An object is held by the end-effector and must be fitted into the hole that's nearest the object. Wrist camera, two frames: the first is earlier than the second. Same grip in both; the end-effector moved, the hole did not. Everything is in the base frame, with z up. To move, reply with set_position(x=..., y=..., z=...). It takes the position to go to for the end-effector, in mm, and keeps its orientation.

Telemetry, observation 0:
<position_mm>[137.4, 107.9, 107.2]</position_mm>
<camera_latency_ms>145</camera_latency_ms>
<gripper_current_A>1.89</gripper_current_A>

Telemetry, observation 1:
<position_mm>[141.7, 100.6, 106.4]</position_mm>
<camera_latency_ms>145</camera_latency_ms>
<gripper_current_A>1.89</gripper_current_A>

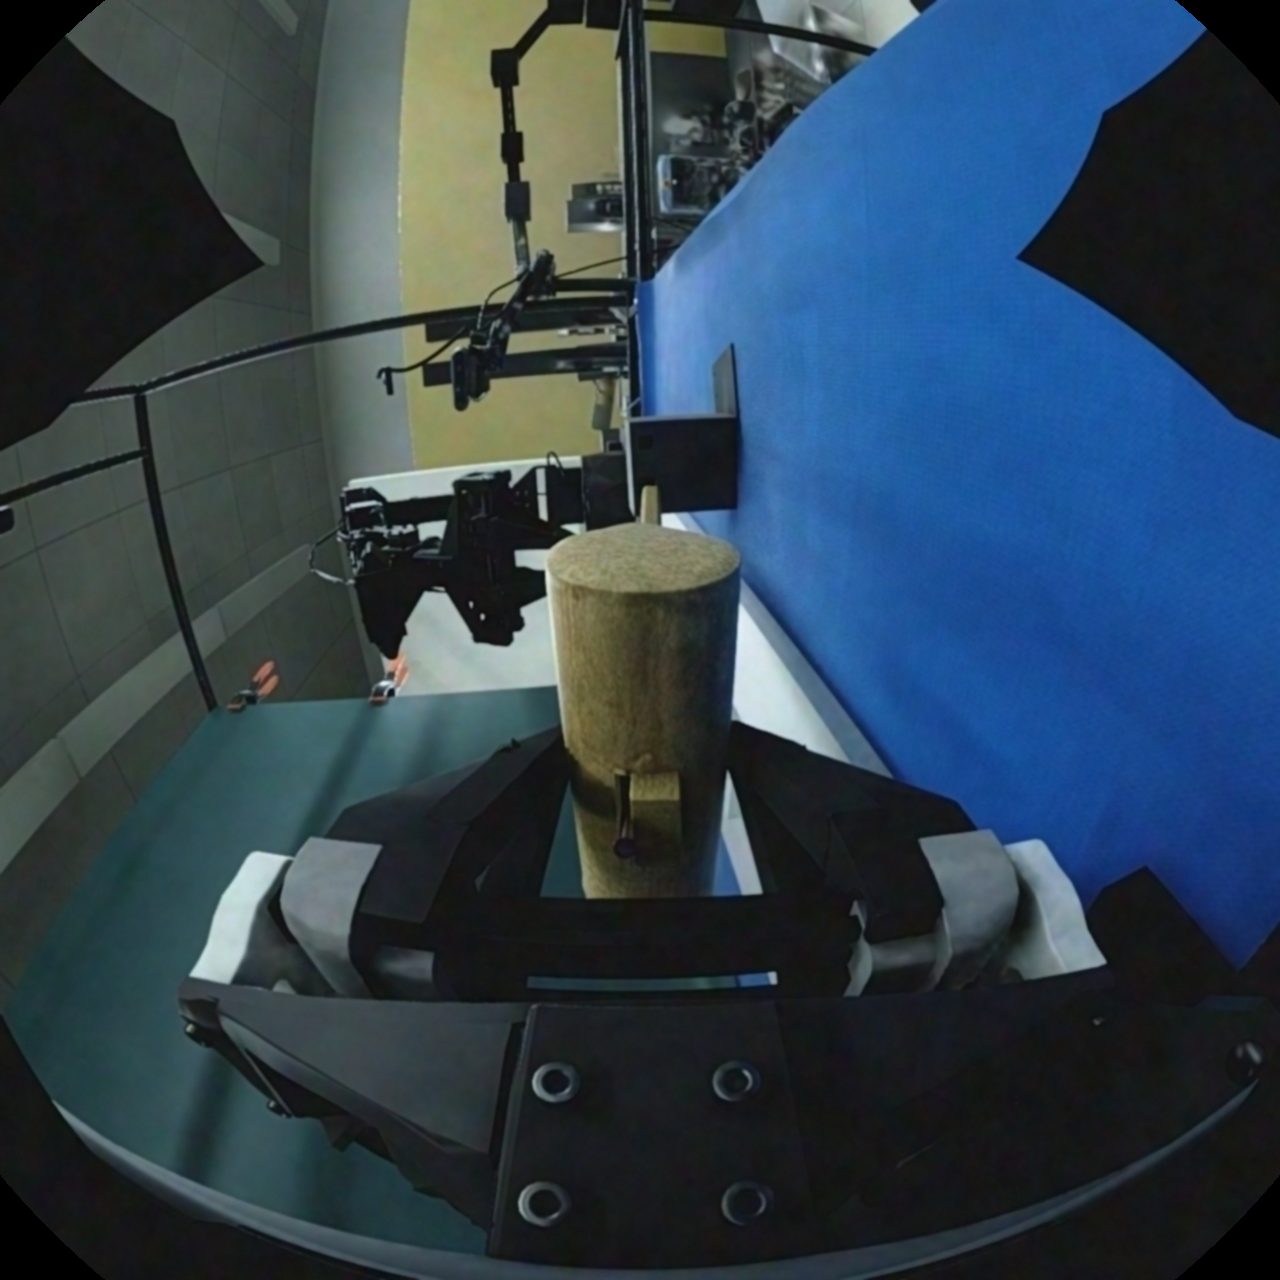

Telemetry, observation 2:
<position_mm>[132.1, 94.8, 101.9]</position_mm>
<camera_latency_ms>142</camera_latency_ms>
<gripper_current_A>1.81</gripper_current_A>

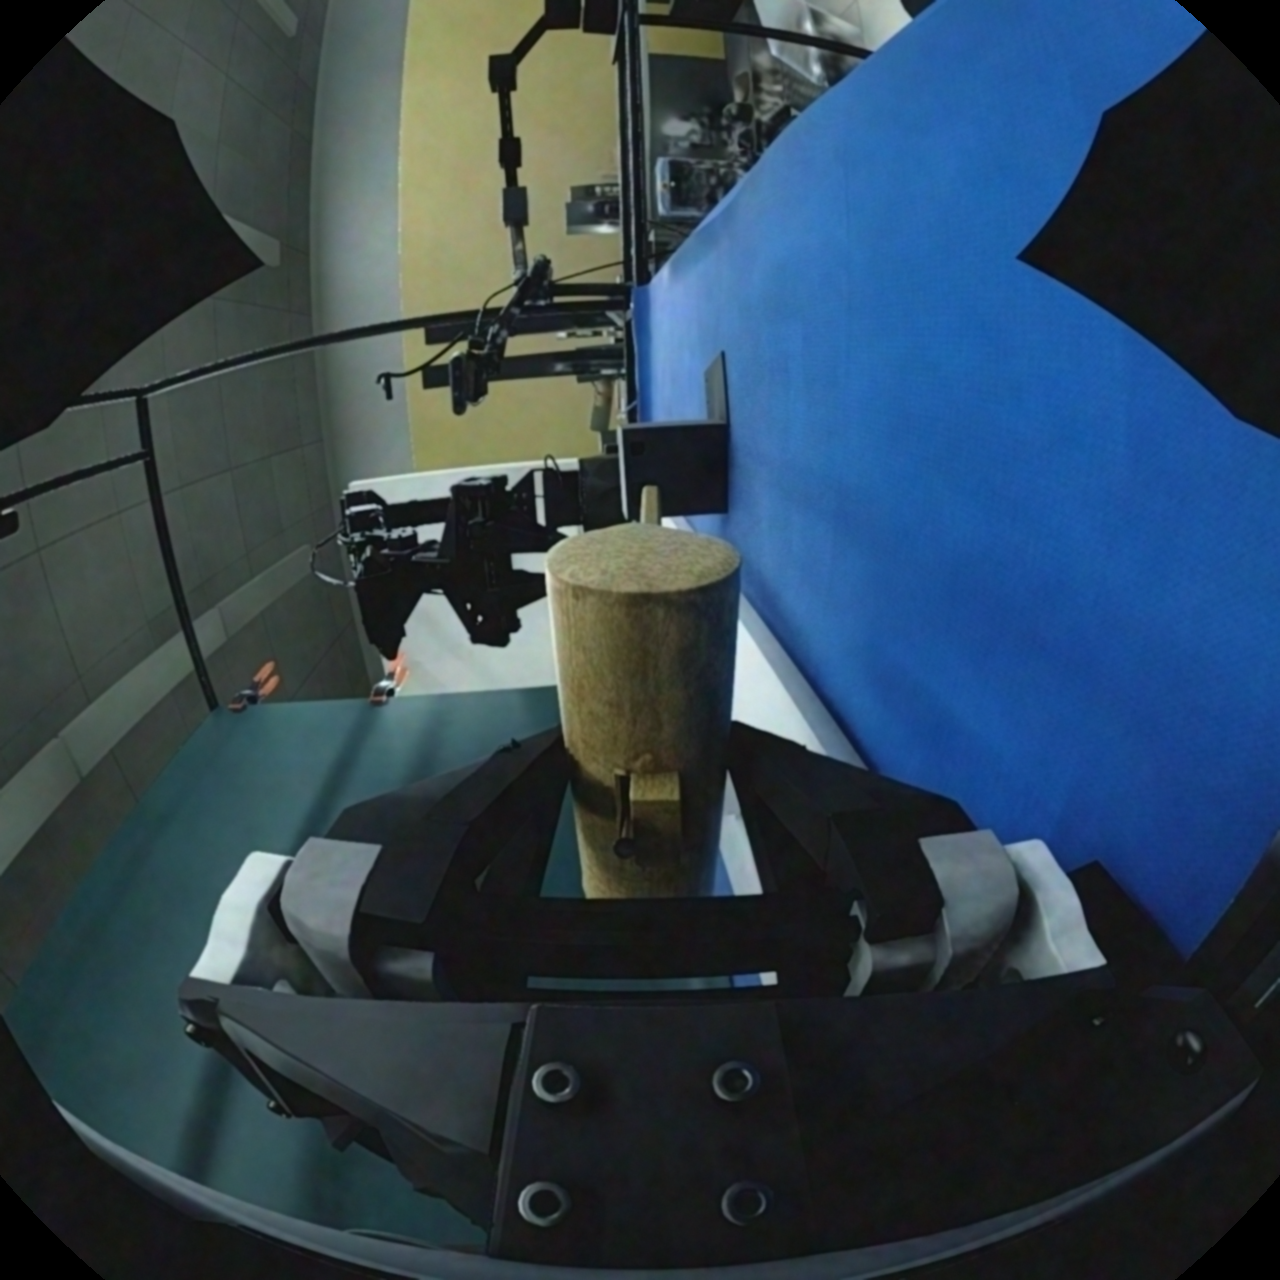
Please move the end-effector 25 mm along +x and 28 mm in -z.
set_position(x=157.1, y=94.8, z=73.9)

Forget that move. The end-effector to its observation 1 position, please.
set_position(x=141.7, y=100.6, z=106.4)

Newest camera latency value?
142 ms
